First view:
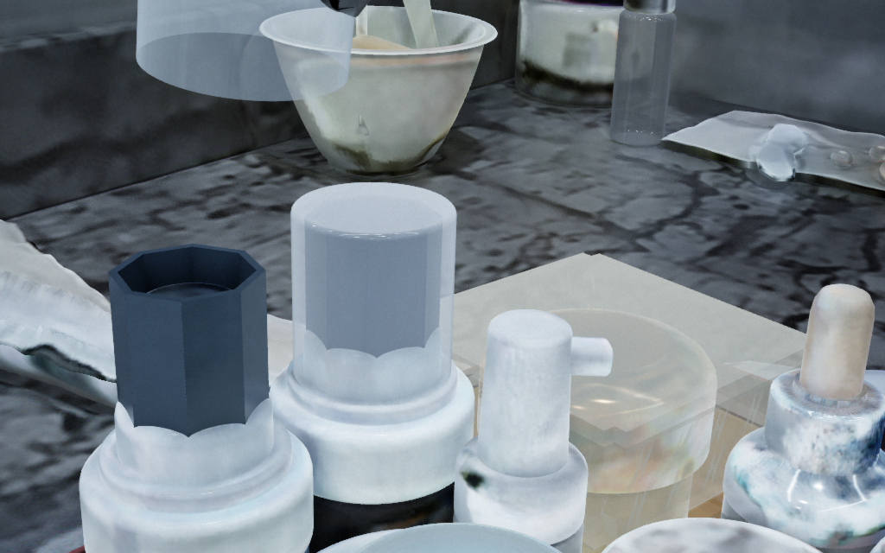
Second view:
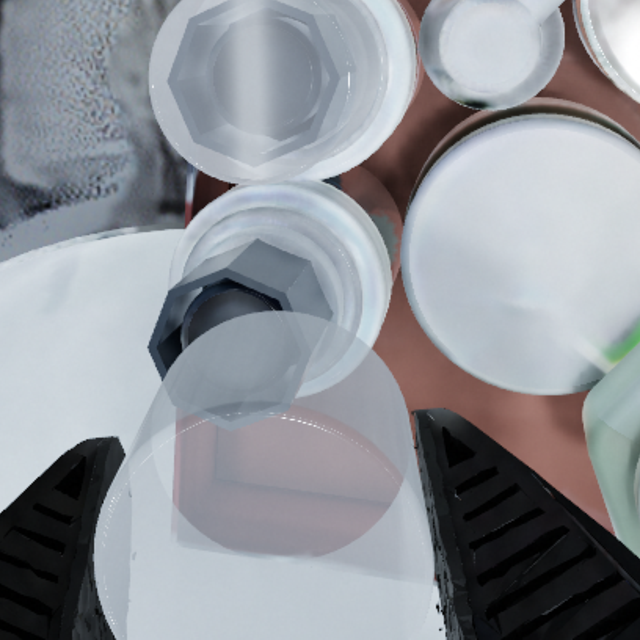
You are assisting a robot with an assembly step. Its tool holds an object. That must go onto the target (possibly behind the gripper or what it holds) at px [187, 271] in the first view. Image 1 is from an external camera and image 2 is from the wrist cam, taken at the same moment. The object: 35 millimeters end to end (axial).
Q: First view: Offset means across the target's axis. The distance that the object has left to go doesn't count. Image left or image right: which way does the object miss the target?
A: Image right
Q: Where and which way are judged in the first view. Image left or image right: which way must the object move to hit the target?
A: Image left
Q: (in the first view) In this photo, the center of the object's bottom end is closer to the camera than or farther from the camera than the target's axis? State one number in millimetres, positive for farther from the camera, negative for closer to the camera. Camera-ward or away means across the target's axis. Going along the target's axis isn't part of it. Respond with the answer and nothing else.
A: -11.0
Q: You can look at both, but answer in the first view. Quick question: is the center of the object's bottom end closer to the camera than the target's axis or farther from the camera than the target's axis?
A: closer
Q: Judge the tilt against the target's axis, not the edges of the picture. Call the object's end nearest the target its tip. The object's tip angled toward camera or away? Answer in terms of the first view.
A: away
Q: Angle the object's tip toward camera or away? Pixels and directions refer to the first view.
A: toward
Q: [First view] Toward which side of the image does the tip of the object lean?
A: Left
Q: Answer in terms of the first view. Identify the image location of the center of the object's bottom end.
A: [243, 64]
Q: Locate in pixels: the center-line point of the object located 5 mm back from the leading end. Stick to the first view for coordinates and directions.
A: [246, 32]
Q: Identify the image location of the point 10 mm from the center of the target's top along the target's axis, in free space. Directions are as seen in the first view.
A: [184, 215]
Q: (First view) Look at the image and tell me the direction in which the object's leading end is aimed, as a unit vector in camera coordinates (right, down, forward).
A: [-0.14, 0.88, 0.45]
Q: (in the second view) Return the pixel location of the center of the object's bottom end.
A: [279, 437]
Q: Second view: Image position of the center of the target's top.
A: [228, 350]
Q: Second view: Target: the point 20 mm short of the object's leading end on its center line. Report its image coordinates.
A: [270, 504]
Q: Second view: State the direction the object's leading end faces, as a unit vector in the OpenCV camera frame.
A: [0.09, -0.13, 0.99]
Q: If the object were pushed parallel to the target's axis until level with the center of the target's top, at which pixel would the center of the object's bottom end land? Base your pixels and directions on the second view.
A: [324, 351]
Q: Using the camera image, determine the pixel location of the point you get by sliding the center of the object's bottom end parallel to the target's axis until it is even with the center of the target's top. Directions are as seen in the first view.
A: [250, 294]
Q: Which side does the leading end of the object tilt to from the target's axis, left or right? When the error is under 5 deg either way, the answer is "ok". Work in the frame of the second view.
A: left
